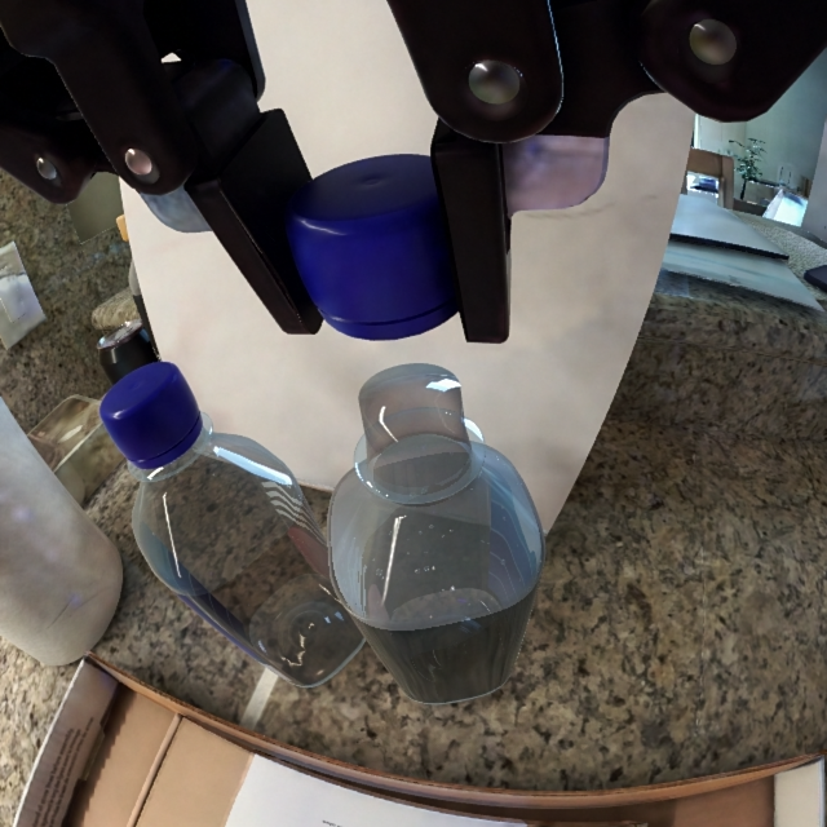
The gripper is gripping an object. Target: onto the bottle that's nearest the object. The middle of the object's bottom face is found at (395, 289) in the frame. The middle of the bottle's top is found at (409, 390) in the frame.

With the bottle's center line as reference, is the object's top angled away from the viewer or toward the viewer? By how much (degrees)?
toward, 15°
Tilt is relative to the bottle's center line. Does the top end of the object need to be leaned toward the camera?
No
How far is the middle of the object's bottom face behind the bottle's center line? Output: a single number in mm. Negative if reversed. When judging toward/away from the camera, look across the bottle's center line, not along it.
-2.7
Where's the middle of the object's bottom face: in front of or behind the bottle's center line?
in front
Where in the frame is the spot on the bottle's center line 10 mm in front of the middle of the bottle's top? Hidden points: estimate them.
(402, 351)
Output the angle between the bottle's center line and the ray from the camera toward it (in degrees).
55°
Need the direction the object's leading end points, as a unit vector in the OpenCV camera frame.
[0.14, 0.57, 0.81]
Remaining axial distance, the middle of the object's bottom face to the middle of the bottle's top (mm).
25.0 mm
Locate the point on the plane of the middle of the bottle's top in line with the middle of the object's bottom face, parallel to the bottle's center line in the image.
(412, 397)
